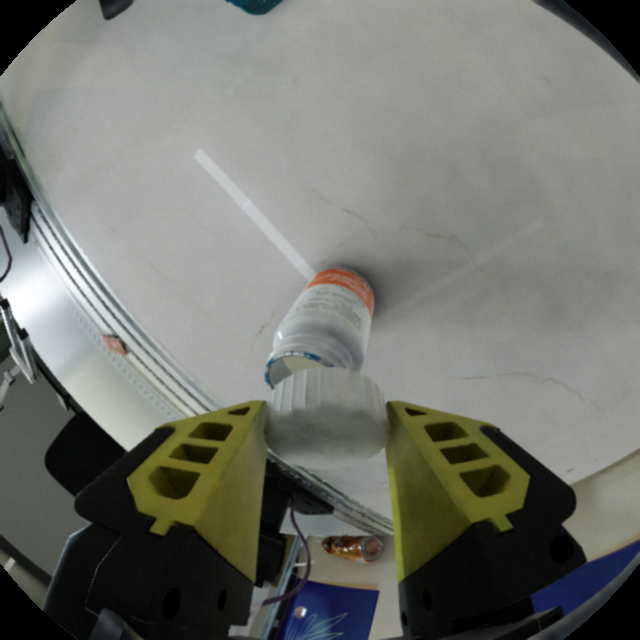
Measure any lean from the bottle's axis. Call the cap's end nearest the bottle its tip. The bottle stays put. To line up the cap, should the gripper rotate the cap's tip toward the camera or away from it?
Rotate the tip 4° toward the camera.
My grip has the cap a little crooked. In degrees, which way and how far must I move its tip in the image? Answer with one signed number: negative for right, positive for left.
-14°
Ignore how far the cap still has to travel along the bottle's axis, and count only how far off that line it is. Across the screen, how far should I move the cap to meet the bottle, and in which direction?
11.0 mm to the left
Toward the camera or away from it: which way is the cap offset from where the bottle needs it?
Toward
